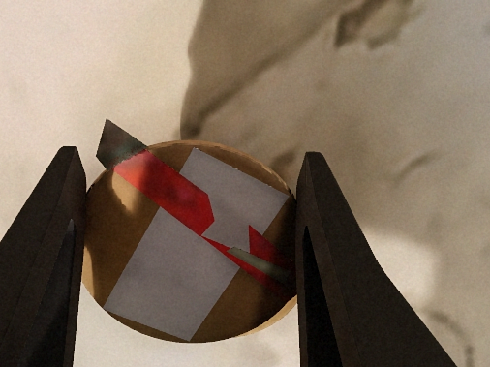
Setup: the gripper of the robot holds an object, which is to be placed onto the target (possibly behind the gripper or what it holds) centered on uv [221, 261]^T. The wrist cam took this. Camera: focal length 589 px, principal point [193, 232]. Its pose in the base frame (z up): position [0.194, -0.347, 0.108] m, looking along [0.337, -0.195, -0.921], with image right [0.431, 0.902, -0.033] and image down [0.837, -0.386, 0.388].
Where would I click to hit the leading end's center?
[189, 249]

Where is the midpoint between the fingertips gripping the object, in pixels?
[191, 164]

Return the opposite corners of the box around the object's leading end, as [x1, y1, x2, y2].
[73, 140, 307, 338]

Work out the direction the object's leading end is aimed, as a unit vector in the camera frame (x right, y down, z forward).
[0.03, -0.51, 0.86]

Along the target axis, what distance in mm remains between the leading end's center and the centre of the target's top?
34.6 mm

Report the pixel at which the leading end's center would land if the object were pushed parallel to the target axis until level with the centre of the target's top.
[194, 200]

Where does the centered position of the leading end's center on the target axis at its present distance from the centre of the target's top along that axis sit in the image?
[223, 321]

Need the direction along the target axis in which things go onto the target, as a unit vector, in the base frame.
[0.00, 0.00, -1.00]

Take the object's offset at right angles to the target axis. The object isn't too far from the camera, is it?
No, it isn't.

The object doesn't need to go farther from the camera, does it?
Yes, it does.

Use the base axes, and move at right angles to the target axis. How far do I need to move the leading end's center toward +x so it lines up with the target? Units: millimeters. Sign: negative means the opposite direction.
21.3

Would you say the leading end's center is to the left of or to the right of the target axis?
left

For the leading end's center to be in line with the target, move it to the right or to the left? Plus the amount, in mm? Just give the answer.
8.6 mm right

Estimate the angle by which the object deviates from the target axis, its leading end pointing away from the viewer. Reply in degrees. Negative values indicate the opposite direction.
-7.9

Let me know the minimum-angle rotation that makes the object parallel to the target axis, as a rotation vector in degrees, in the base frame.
[-3, -7, 0]
